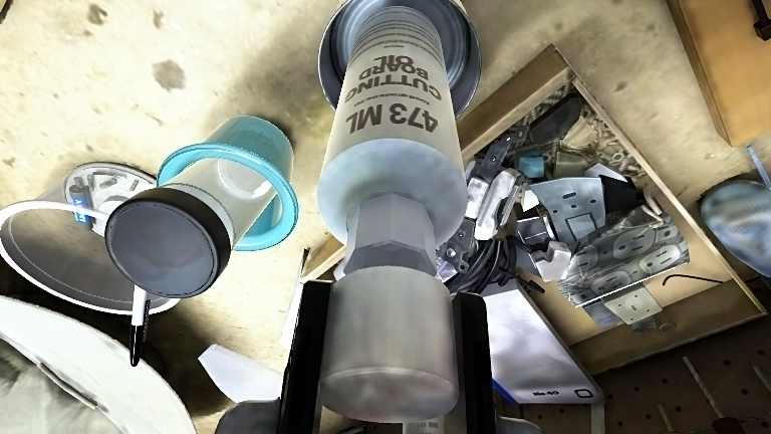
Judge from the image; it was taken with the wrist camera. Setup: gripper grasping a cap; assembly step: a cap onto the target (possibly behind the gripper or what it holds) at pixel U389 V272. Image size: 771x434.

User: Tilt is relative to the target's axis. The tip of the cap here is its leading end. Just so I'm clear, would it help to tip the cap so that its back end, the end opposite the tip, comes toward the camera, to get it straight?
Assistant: Yes
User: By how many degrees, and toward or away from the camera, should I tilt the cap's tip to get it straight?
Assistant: 5 degrees, away from the camera.
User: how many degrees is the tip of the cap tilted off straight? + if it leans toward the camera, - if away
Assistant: +5°
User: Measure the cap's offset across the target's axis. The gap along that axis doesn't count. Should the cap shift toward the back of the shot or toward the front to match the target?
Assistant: Toward the back
